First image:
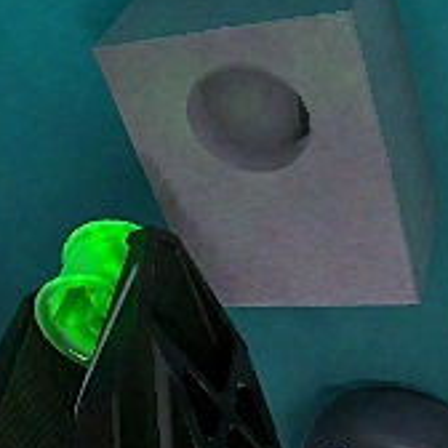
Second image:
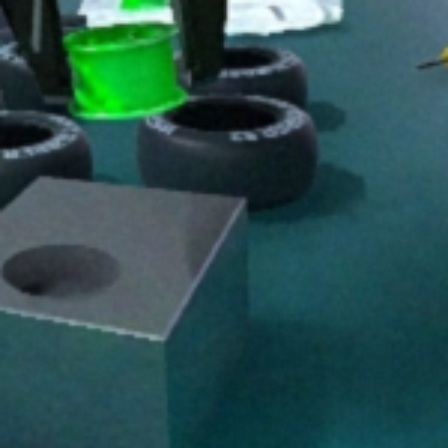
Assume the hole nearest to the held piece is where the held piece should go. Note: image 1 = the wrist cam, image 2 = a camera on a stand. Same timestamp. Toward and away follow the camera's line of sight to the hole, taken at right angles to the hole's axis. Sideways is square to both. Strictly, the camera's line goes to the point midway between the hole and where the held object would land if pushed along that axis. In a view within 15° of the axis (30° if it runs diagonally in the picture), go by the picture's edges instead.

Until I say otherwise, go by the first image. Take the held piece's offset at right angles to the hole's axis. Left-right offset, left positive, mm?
5.7 mm
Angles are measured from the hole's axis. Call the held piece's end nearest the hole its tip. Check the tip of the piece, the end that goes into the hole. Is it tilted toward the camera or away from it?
Away from it
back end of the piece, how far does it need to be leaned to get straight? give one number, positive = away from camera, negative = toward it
+3°
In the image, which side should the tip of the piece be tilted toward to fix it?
Right
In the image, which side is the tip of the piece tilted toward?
Left
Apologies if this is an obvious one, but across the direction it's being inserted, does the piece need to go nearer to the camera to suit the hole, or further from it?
nearer
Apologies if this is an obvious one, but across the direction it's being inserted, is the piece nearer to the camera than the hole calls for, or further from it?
further
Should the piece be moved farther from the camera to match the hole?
No
